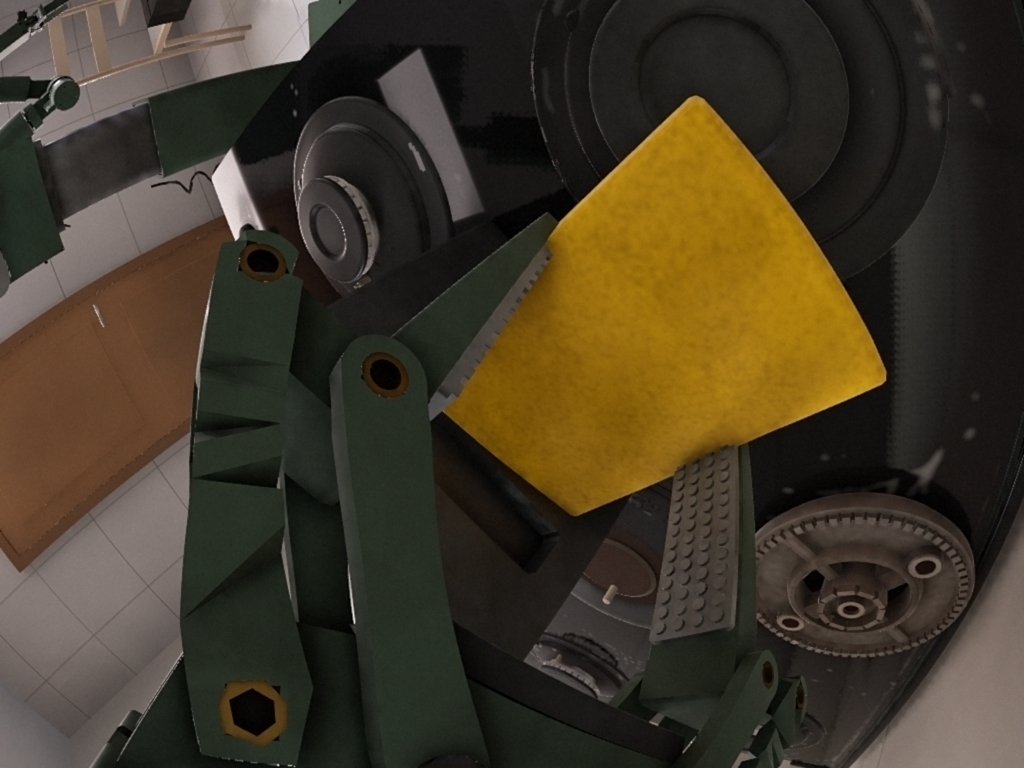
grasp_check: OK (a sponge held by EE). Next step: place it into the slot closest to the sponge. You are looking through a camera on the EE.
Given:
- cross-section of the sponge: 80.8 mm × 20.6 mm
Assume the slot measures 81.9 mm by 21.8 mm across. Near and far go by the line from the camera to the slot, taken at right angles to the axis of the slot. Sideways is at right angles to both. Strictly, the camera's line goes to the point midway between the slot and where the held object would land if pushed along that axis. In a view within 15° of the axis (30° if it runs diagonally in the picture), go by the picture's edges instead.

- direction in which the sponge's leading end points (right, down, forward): [-0.59, 0.44, 0.68]
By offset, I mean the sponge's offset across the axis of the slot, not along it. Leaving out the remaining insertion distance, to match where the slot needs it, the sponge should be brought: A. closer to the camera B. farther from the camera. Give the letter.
A
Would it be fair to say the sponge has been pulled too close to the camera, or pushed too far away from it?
pushed
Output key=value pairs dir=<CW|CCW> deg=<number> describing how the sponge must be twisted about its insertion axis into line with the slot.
dir=CW deg=12
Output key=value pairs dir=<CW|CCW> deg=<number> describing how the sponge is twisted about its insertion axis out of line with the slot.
dir=CCW deg=12
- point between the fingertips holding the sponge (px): [632, 338]
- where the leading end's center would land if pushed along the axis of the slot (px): [497, 439]
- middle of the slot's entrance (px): [468, 475]
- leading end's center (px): [502, 436]
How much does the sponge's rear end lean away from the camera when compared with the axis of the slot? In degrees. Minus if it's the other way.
8
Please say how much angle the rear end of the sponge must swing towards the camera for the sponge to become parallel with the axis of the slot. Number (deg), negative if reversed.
8
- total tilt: 8°
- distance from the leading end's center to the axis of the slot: 0.0190 m
